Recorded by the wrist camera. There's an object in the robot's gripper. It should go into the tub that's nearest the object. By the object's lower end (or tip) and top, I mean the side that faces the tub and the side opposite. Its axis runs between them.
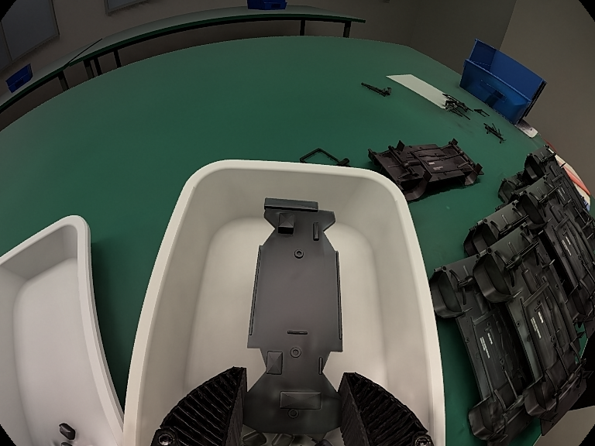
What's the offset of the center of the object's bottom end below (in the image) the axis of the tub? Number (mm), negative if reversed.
-7.0

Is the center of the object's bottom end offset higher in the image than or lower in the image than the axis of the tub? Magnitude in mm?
higher, 7.0 mm
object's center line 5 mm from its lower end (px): [297, 301]
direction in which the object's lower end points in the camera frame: [-0.09, 0.58, 0.81]
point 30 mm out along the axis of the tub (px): [294, 307]

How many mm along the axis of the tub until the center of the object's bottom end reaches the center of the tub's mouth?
Hard to tell when looking along the axis: probably 6 to 21 mm. A look from the side would settle it.
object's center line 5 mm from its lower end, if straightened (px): [297, 301]
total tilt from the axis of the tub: 1°
